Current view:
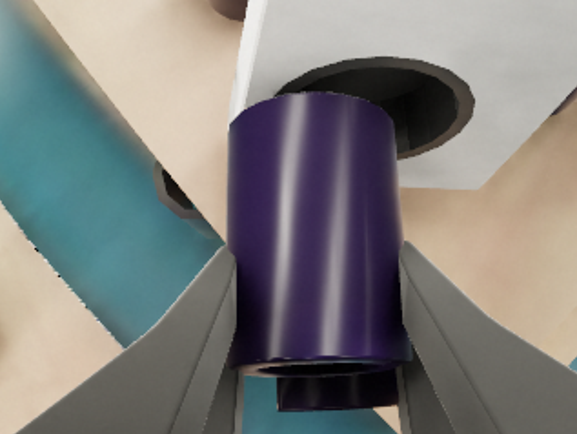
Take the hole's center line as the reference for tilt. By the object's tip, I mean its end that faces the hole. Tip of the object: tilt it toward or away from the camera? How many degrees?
Away, 3°
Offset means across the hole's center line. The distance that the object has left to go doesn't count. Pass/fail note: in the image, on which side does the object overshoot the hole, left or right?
Left
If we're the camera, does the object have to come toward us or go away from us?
away from us
